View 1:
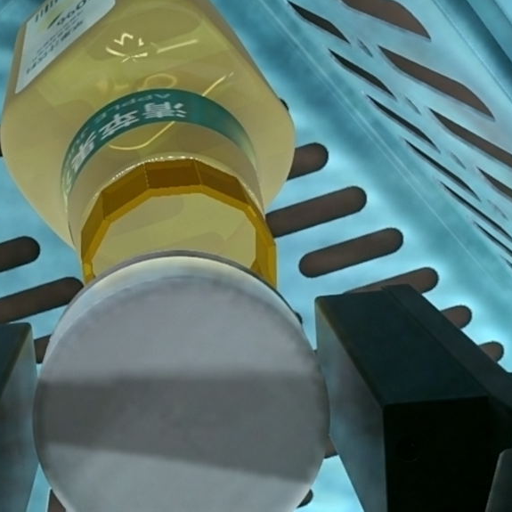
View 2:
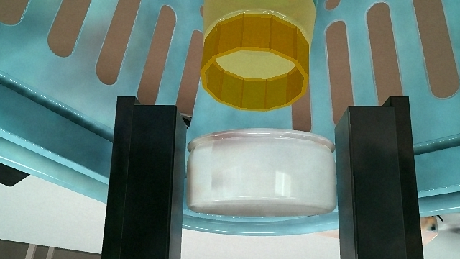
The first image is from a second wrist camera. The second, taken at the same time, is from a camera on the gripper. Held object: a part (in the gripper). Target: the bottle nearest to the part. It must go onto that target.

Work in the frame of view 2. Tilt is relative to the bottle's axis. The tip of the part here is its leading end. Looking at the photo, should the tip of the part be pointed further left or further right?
It should be pointed further right.

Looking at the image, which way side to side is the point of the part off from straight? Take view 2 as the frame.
Left

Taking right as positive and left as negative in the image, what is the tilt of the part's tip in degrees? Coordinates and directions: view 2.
-3.6°

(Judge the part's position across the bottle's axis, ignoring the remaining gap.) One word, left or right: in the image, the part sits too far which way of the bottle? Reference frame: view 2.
right

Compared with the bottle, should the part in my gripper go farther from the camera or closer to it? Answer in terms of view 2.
It should go farther from the camera.

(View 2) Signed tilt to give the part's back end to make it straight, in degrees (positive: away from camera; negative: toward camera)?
-14.7°

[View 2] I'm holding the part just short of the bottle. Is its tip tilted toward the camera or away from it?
Toward the camera.

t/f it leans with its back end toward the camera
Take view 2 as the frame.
false
